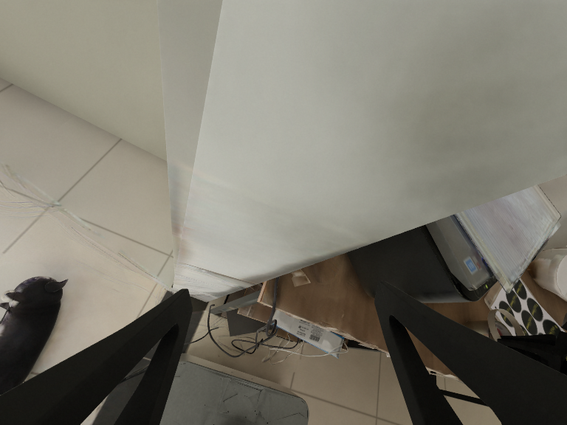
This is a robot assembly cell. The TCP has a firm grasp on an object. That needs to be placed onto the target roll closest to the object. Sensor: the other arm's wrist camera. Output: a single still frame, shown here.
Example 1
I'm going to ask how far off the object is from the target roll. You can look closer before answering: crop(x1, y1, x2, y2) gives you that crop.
crop(437, 280, 567, 410)
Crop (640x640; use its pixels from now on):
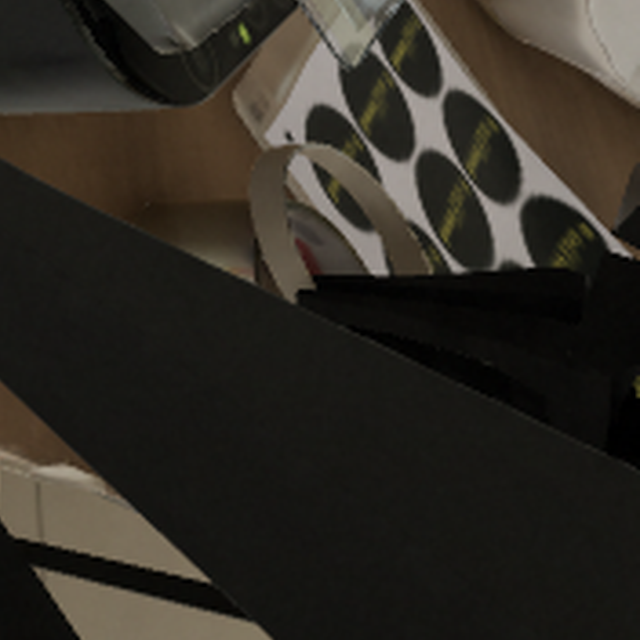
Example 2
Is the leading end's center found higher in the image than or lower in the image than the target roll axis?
higher
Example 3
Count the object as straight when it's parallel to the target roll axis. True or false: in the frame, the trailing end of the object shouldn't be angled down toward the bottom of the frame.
False
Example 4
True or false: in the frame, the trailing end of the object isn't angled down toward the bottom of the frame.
True
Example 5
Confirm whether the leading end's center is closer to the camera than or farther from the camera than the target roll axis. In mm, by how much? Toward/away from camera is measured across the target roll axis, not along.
Can't tell exactly from this view: somewhere between 4.0 mm closer and 7.0 mm farther. I'd look again from closer, or from another side.
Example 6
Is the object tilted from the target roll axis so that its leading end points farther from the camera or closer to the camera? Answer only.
farther
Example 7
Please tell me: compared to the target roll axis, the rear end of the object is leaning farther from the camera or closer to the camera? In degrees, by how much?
3° closer
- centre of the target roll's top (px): (330, 317)
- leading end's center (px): (328, 254)
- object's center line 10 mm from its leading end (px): (356, 253)
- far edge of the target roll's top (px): (392, 320)
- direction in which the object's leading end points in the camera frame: [-0.36, 0.45, 0.82]
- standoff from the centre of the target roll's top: 5.0 mm
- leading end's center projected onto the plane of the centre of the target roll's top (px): (314, 253)
